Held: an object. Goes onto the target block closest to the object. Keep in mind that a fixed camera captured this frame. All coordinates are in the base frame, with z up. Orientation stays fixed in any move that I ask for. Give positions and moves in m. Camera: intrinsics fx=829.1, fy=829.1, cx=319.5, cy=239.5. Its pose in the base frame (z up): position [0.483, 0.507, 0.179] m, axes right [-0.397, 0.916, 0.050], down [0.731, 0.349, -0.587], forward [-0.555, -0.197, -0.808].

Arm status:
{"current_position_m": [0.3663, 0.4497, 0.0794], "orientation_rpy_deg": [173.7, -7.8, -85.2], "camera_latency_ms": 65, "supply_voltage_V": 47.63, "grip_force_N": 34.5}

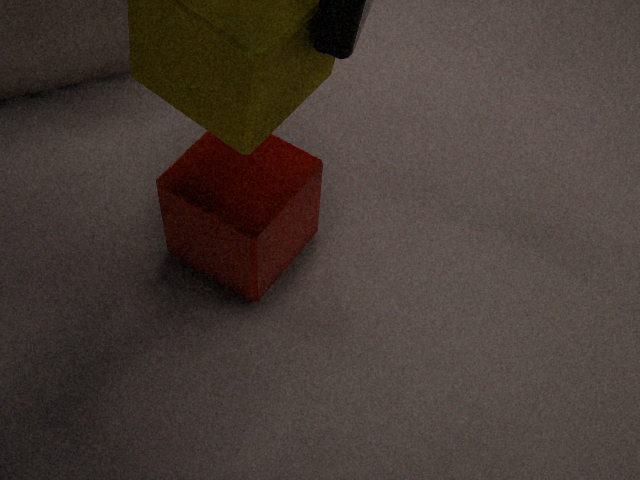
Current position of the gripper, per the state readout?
[0.3663, 0.4497, 0.0794]
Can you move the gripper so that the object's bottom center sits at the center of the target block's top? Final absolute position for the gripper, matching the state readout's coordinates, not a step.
[0.3641, 0.4493, 0.0473]
